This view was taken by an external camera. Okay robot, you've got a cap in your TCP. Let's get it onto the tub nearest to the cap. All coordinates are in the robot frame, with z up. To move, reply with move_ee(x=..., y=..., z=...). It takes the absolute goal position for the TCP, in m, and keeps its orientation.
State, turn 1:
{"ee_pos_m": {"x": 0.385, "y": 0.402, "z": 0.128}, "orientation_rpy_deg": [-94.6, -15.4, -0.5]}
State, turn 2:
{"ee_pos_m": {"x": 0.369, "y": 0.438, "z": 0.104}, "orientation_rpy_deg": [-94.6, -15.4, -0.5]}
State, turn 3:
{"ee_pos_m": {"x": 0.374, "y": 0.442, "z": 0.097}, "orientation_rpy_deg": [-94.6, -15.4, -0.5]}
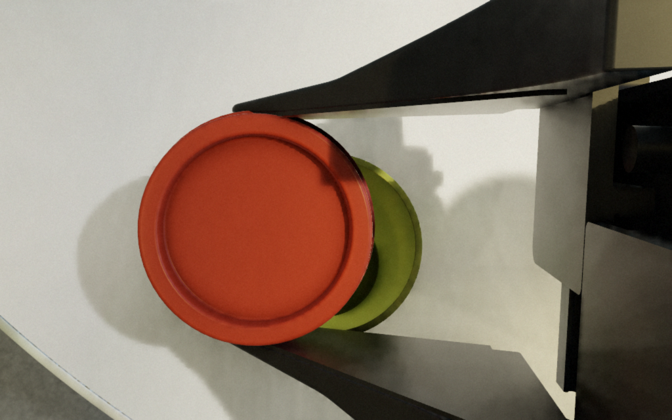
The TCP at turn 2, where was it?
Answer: {"x": 0.369, "y": 0.438, "z": 0.104}
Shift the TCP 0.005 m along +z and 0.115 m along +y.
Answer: move_ee(x=0.374, y=0.557, z=0.102)
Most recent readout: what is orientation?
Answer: [-94.6, -15.4, -0.5]
